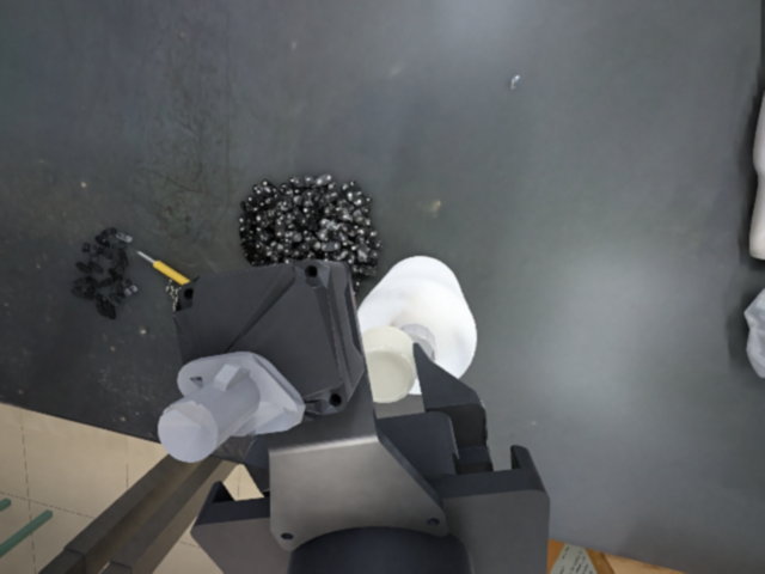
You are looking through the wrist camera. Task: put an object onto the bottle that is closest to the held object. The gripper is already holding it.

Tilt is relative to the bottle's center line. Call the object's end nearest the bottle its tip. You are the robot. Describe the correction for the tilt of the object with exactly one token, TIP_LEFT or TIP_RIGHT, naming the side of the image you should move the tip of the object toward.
TIP_RIGHT
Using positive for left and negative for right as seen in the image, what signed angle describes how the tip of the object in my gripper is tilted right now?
5.7°
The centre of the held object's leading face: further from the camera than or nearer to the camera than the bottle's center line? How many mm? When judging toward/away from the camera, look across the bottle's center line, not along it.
2 mm nearer
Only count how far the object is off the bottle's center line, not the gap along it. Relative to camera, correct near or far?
Far
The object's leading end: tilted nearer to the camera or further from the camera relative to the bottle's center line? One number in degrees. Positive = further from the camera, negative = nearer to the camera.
-4.9
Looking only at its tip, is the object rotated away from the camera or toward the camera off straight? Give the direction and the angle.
Toward the camera, 4.9°
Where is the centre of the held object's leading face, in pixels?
(384, 354)
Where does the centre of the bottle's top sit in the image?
(412, 356)
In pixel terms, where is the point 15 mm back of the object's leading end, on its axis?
(383, 366)
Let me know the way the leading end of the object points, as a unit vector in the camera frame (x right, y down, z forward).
[0.05, -0.29, 0.95]
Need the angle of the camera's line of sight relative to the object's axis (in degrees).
28.8
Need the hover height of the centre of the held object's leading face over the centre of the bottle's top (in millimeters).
10
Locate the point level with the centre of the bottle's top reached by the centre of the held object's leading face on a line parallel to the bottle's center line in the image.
(386, 348)
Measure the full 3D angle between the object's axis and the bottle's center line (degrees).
7.5
